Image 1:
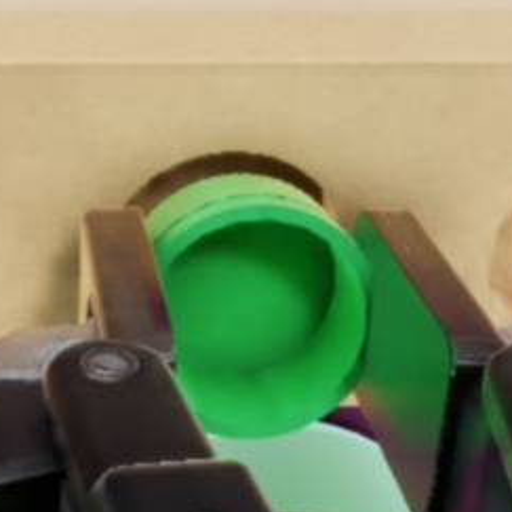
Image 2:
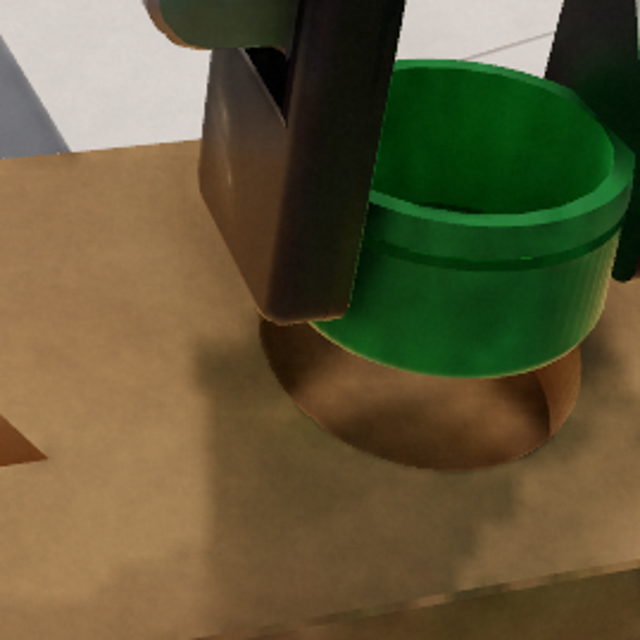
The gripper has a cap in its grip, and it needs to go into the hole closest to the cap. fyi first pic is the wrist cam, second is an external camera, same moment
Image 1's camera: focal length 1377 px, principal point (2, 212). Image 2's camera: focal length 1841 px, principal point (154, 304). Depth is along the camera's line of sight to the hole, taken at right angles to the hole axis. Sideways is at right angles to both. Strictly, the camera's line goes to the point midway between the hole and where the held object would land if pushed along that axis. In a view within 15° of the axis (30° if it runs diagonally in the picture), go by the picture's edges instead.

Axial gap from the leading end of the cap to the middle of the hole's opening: 5.9 mm
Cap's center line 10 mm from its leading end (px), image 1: (245, 306)
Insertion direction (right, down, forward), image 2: [-0.13, 0.64, 0.76]
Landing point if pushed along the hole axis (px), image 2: (422, 334)
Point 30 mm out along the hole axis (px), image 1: (264, 402)
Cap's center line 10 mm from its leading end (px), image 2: (452, 200)
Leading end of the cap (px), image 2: (438, 294)
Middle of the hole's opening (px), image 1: (222, 252)
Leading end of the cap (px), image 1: (231, 278)
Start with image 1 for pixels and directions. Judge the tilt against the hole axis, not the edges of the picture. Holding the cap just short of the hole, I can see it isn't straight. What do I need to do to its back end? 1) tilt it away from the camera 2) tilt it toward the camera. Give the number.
1
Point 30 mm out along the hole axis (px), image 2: (509, 104)
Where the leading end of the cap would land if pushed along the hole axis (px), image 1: (224, 252)
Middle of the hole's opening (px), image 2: (420, 335)
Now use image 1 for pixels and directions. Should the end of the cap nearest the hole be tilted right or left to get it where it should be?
right
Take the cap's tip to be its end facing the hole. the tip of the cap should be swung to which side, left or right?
right
